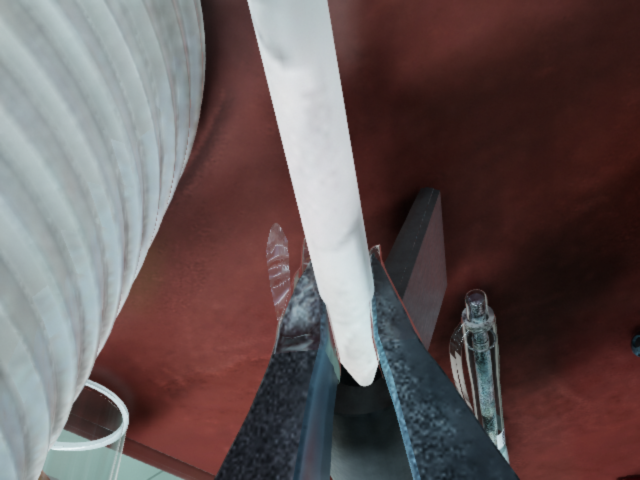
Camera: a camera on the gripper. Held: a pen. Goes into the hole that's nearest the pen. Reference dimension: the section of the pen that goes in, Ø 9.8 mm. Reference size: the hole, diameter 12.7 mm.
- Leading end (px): (365, 379)
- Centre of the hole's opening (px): (358, 361)
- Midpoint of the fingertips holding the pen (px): (347, 269)
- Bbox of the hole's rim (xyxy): [329, 337, 388, 386]
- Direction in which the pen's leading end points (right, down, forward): [0.16, 0.70, 0.70]
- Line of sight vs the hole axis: 37°
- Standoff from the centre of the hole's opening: 2 mm
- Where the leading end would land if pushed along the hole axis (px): (366, 385)
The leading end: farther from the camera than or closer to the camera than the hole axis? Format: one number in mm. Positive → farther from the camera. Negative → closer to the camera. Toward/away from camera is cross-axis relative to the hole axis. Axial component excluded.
-6
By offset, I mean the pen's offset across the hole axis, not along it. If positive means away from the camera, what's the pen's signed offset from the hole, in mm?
-6 mm
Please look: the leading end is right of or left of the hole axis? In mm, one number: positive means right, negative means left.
0
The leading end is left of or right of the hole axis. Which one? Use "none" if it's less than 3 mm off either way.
none
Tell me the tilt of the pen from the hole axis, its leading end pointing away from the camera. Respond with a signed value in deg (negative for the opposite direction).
+1
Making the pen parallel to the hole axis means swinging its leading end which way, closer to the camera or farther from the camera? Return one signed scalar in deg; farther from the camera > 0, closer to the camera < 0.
-1
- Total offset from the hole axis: 6 mm
